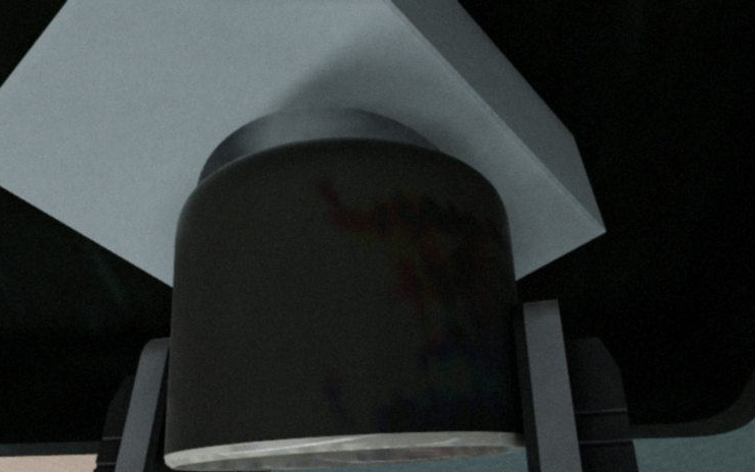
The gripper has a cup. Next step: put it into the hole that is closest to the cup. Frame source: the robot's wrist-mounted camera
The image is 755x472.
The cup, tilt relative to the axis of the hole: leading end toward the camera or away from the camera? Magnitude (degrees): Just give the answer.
toward, 24°
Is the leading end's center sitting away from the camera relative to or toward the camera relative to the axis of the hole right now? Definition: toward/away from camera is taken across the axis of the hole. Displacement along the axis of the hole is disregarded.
toward
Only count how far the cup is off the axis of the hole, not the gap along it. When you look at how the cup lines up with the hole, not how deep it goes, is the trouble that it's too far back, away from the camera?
No
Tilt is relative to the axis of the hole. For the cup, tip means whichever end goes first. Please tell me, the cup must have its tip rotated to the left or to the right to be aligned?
To the right.
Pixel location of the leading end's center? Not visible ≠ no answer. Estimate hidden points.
(343, 202)
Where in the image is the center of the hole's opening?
(333, 221)
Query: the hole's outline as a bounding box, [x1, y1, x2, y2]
[196, 105, 467, 308]
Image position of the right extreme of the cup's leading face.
(483, 200)
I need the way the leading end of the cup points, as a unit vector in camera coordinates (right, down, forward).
[-0.05, -0.94, 0.35]
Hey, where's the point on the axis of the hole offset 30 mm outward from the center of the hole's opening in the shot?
(323, 333)
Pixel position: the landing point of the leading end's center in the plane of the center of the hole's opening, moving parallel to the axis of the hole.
(347, 154)
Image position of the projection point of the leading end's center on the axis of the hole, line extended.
(328, 270)
